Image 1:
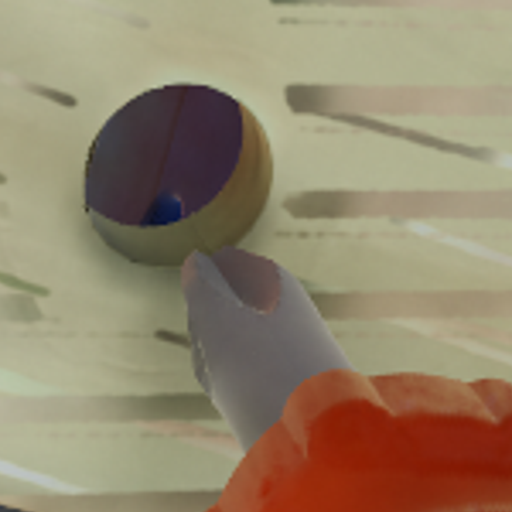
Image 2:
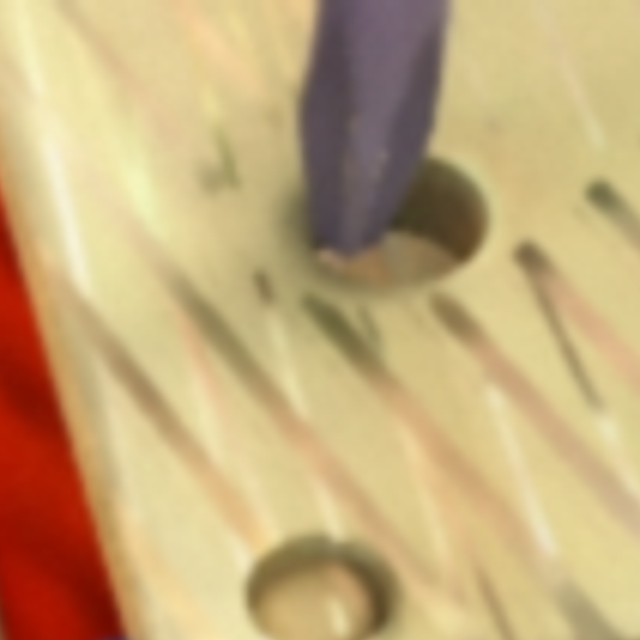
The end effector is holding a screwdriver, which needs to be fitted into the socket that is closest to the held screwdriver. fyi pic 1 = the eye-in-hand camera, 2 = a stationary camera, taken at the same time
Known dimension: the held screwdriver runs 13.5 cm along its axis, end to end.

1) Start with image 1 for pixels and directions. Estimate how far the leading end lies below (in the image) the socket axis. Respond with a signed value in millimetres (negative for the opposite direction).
7.0

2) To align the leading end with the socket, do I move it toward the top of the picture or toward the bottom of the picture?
Up

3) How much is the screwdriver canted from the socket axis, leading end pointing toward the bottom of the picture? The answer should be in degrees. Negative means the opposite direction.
3.9

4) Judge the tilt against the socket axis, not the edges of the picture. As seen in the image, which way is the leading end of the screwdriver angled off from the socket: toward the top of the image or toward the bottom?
bottom

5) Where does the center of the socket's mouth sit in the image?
x=178, y=177

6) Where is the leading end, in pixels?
x=212, y=274

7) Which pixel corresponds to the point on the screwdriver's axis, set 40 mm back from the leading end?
x=332, y=463

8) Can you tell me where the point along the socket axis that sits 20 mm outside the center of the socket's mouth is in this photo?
x=242, y=274

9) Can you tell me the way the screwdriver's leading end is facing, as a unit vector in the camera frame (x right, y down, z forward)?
[-0.22, -0.16, 0.96]

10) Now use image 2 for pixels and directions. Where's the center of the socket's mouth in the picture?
x=396, y=215

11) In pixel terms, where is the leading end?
x=346, y=243

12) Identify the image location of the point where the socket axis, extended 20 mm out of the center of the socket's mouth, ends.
x=426, y=16

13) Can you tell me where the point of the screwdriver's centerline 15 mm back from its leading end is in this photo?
x=371, y=85

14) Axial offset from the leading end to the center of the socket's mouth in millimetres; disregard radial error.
2.8 mm

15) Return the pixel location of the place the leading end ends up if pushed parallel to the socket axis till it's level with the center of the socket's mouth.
x=342, y=269

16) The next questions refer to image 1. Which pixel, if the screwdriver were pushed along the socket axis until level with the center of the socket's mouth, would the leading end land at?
x=203, y=260

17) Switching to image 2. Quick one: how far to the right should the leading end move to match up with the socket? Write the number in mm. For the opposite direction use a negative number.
3.6

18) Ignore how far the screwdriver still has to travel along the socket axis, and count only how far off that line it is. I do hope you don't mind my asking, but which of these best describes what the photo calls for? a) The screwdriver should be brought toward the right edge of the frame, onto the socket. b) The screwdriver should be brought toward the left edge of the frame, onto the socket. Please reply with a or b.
a
